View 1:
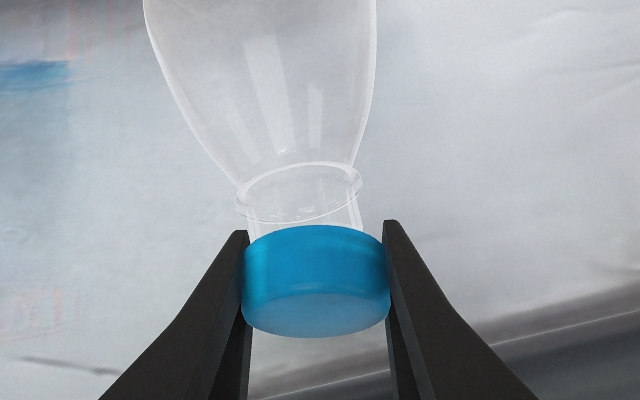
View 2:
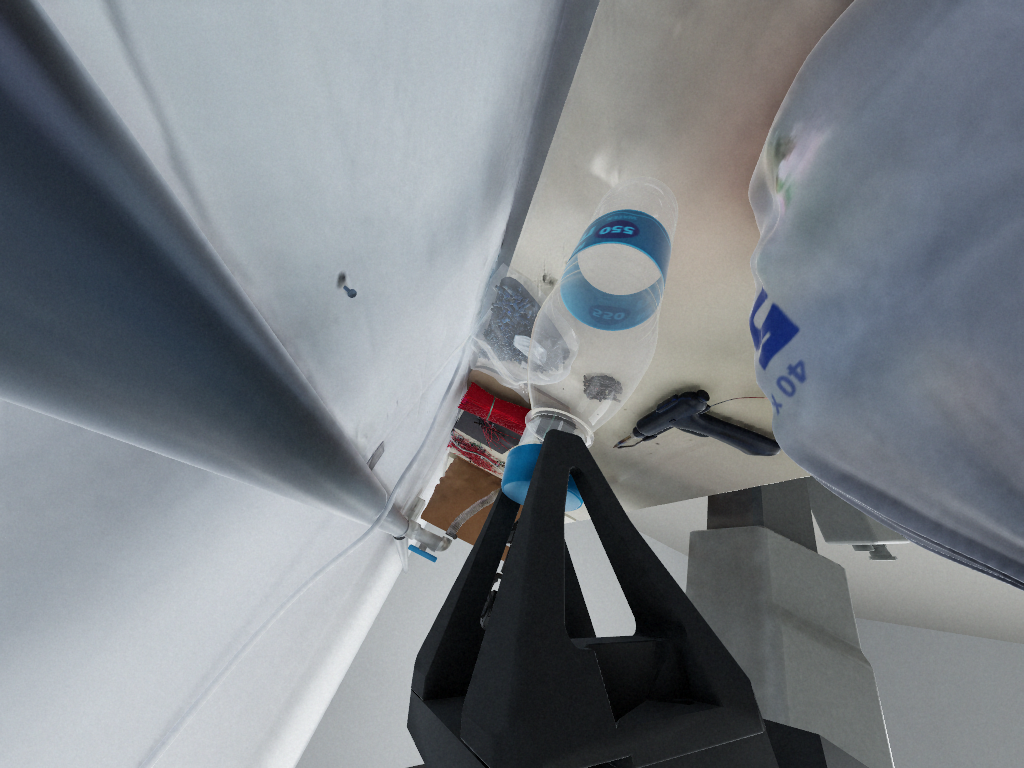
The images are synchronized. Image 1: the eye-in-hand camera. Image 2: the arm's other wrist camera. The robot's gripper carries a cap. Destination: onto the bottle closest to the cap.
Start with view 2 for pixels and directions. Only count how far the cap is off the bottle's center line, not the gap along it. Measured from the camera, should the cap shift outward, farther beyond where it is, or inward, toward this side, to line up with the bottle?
Inward
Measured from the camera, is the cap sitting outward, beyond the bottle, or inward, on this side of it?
Outward
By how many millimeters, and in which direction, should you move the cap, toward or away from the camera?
0.6 mm toward the camera
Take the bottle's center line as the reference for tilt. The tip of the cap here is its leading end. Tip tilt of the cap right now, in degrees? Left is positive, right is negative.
+11°
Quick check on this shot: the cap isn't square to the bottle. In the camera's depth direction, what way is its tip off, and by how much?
Away from the camera, 5°
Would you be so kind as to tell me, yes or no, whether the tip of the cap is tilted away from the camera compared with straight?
Yes
